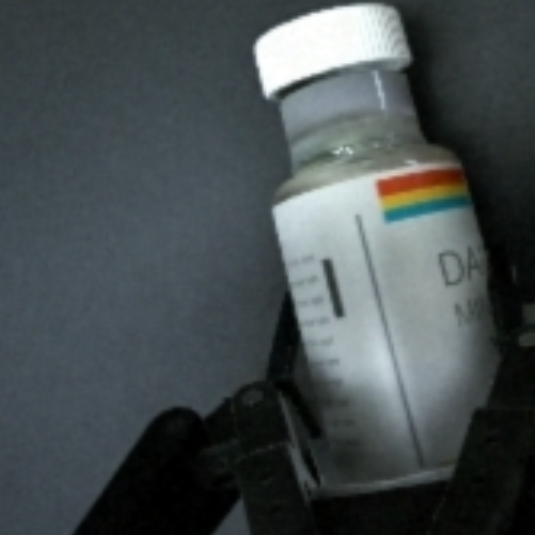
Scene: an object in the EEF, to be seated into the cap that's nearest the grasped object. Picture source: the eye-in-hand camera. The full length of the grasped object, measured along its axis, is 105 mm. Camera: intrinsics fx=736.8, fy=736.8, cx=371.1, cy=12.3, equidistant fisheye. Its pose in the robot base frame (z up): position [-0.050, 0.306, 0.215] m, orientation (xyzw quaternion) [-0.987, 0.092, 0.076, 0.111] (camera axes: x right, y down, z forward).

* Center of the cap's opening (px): (339, 80)
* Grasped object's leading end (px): (343, 93)
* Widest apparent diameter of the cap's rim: 131 px
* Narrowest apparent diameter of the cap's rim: 22 px
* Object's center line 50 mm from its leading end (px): (389, 275)
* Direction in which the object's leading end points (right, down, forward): [-0.24, -0.90, 0.35]
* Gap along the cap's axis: 3.0 mm
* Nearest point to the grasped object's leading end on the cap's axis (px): (342, 91)
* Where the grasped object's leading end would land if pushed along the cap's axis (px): (340, 82)
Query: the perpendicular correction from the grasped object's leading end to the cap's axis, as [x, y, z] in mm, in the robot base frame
[0.5, 0.1, 4.0]
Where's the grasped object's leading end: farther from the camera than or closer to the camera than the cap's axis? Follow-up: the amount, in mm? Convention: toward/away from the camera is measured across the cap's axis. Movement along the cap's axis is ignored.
Unclear from this view: somewhere between 1.0 mm closer and 20.0 mm farther. I'd look again from closer, or from another side.
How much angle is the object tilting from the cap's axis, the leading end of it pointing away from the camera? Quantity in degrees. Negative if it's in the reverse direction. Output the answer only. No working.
6
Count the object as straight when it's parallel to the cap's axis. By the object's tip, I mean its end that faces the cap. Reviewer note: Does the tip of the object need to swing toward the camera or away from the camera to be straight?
The tip needs to swing 6° toward the camera.
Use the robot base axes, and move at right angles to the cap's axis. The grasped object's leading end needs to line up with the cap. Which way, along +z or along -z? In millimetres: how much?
Can't tell exactly from this view: somewhere between 0.0 mm and 15.0 mm +z. A closer look or another angle would help.
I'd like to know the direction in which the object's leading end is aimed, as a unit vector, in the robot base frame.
[-0.10, 0.99, -0.11]
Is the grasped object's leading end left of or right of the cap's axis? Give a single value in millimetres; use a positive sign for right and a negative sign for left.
0.2
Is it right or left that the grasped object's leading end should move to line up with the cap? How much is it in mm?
Left, 0.2 mm
